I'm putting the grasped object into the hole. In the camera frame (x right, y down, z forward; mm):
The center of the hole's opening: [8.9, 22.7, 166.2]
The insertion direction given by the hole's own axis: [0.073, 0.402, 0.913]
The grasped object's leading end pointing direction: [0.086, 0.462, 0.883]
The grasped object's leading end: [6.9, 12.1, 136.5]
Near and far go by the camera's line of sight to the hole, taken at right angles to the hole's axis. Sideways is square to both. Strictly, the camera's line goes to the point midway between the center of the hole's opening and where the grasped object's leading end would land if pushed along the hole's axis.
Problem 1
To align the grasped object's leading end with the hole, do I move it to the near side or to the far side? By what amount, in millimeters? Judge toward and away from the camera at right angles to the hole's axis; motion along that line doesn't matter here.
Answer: 2 mm to the far side

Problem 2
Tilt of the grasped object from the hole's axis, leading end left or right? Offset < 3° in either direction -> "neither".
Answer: neither

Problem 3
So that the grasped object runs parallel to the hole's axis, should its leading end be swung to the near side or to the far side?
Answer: Far side
